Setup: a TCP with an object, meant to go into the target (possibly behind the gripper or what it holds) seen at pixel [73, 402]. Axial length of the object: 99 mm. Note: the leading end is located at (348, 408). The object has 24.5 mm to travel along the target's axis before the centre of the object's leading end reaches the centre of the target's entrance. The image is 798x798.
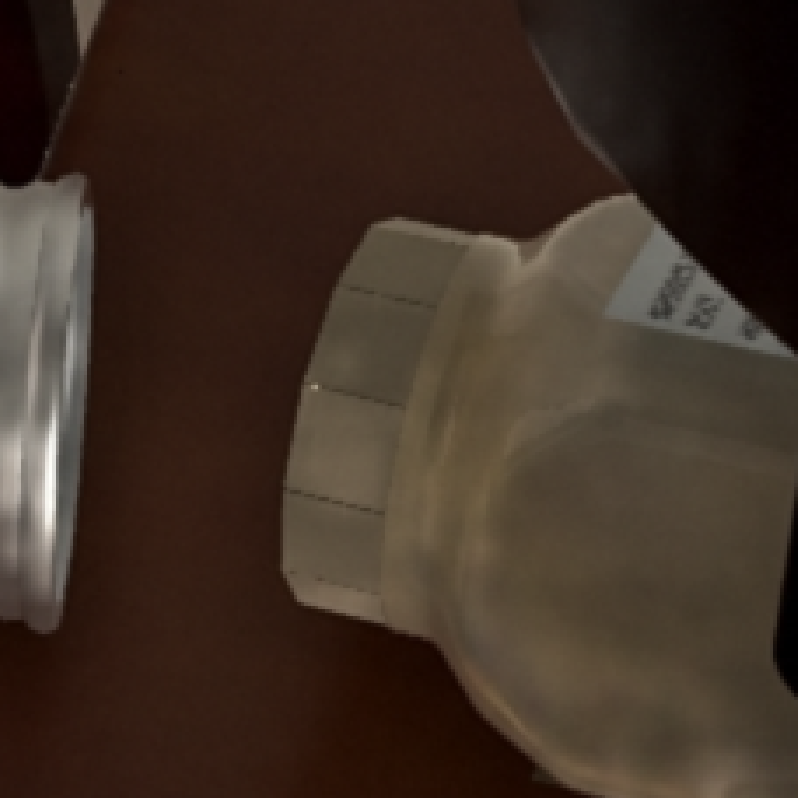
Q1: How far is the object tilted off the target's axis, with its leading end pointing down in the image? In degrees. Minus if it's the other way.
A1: -9
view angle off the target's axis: 87°
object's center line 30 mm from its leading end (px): (677, 486)
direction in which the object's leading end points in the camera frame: [-0.95, -0.21, 0.22]
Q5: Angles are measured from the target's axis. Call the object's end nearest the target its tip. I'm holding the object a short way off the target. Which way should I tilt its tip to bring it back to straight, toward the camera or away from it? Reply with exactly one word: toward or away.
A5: toward
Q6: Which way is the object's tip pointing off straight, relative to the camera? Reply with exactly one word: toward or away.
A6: away
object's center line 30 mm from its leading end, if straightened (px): (682, 429)
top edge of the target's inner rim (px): (87, 203)
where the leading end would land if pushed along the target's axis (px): (71, 390)
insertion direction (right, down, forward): [-1.00, -0.07, -0.07]
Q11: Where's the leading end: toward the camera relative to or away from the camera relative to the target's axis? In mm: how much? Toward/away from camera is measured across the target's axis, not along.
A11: Unclear from this view: somewhere between 17.0 mm toward and 6.0 mm away. I'd look again from closer, or from another side.
